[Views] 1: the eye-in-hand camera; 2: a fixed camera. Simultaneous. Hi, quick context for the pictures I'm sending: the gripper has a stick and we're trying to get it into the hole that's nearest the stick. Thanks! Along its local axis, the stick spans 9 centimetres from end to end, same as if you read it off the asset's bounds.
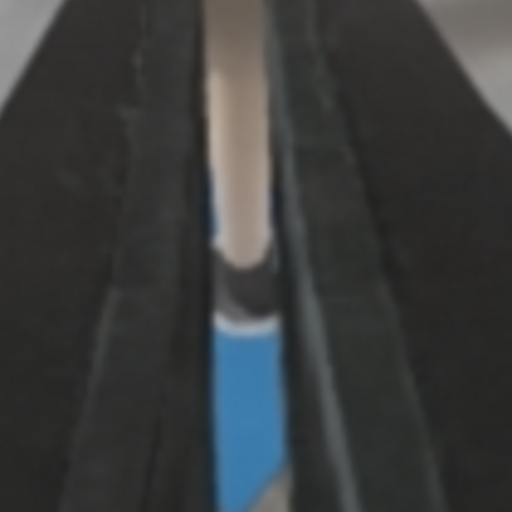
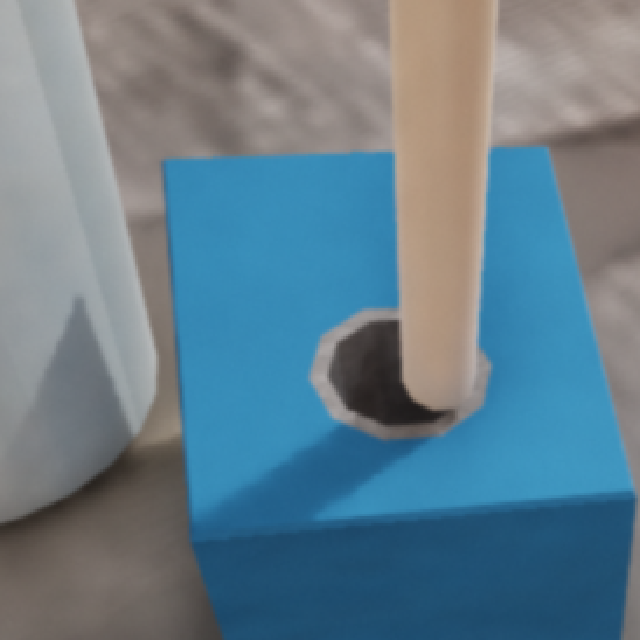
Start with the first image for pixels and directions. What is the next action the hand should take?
Tilt the stick's tail end 6° left and 12° down in the image, pivoting on its leading end. Move the stick 3.7 mm down in the image. Then guide it straight in.
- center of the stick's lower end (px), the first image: [244, 246]
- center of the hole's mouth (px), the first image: [247, 280]
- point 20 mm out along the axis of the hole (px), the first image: [222, 283]
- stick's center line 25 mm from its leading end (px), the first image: [241, 191]
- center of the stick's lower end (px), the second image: [438, 382]
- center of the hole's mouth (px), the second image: [401, 371]
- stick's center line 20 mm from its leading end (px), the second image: [441, 195]
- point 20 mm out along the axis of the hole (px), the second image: [375, 124]
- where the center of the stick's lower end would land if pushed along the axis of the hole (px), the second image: [440, 400]
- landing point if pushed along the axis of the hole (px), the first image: [246, 246]

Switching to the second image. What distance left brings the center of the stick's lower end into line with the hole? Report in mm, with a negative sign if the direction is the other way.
+2.5

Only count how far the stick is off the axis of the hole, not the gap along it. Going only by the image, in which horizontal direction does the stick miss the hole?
Rightward
